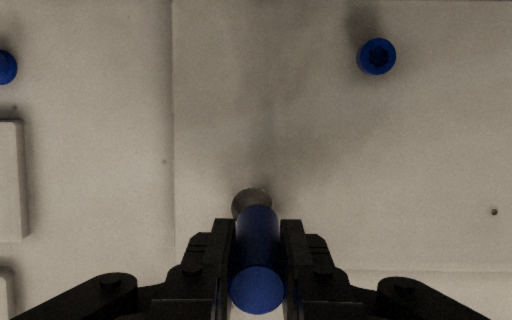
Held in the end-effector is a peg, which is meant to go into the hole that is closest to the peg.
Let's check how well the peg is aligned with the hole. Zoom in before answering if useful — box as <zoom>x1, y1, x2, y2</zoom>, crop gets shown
<zoom>170, 140, 340, 310</zoom>
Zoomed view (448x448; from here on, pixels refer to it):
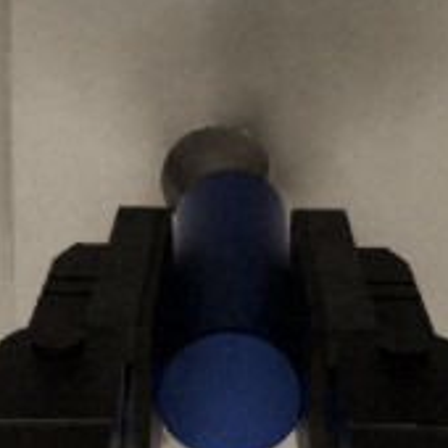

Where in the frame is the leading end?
(231,220)

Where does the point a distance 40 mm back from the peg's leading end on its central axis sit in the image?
(230,355)

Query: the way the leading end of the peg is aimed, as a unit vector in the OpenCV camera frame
[0.01, -0.26, 0.97]

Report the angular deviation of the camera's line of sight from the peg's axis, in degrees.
23°

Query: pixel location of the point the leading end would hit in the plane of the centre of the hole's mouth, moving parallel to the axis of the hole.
(231,205)

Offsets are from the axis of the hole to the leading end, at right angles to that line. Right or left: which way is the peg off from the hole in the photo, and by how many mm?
Right, 2 mm

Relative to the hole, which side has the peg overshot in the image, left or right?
Right

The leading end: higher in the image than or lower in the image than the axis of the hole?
lower

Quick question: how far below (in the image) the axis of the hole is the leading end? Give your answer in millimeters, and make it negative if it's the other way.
4

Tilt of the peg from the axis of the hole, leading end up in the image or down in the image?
up

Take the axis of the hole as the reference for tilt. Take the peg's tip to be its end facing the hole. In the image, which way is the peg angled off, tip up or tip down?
Tip up
